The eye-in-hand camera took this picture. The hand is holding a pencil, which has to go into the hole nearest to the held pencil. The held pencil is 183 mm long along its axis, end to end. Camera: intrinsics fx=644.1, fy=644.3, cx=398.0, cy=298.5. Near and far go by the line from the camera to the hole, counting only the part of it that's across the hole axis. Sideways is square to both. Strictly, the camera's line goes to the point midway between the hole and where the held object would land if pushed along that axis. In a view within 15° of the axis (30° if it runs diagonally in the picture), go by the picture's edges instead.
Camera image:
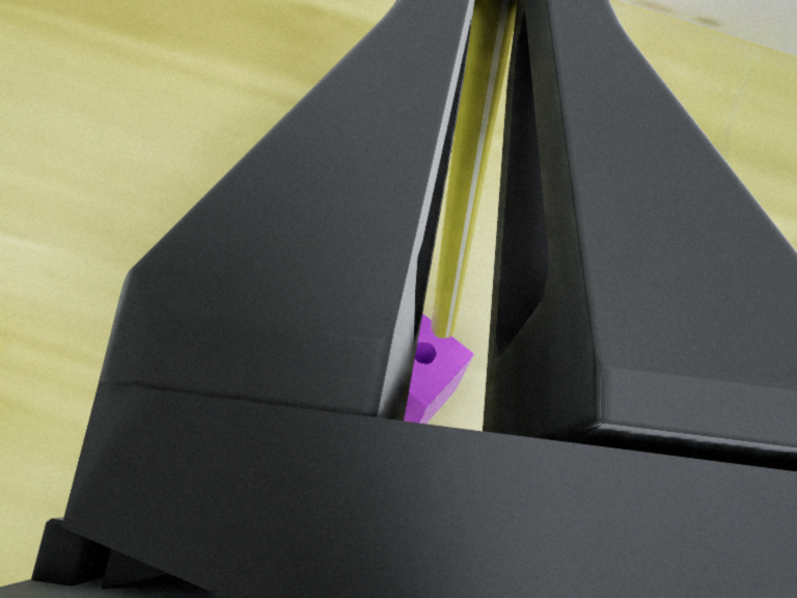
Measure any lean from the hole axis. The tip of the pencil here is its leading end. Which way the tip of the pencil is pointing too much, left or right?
It points too much to the right.
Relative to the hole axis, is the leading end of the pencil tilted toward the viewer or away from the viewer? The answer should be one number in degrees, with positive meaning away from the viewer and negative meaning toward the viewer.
5
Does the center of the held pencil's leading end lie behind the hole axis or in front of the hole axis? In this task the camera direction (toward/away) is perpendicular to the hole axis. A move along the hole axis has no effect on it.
In front
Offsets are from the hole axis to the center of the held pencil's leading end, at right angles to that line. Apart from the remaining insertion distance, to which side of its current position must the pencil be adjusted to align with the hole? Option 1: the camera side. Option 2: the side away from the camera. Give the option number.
2
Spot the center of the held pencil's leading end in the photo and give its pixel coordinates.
(443, 327)
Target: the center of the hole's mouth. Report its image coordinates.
(424, 352)
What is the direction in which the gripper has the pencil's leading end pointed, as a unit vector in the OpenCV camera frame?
[-0.01, 0.49, 0.87]
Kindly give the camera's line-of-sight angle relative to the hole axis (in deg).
29
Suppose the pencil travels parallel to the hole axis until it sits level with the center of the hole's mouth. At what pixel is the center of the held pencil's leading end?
(427, 365)
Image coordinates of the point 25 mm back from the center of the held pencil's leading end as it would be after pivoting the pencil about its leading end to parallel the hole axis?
(460, 284)
